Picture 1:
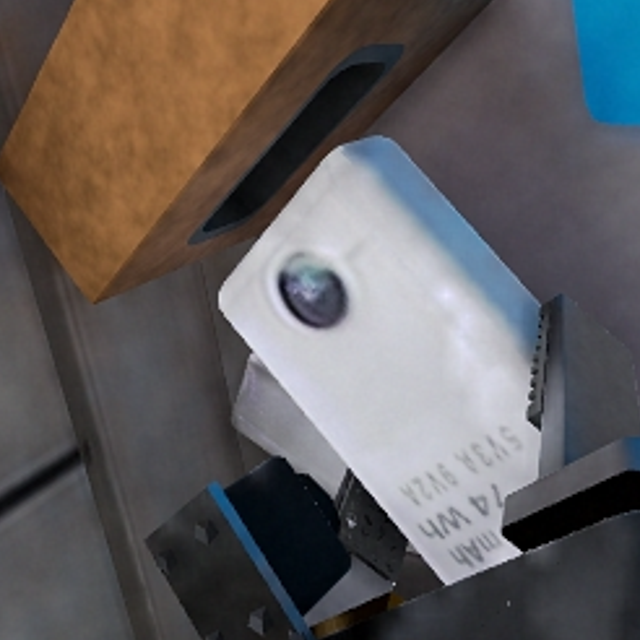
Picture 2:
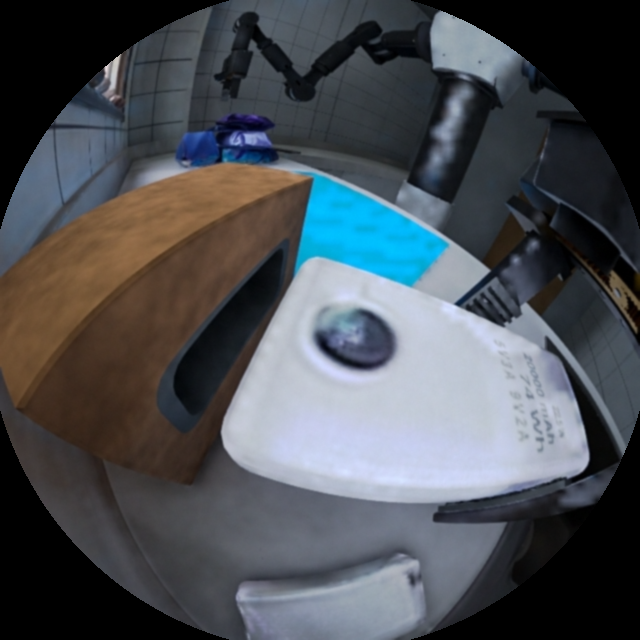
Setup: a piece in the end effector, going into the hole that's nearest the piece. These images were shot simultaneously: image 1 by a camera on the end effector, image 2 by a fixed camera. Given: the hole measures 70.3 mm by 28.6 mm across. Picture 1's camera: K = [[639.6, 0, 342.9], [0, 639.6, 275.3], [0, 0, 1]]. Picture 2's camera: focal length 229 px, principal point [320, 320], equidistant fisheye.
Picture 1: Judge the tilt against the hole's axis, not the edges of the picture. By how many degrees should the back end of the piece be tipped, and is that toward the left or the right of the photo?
3°, toward the left.
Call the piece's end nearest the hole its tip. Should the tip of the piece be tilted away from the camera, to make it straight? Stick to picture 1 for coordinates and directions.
No
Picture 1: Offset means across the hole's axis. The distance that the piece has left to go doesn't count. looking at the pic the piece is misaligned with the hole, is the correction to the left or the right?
to the right
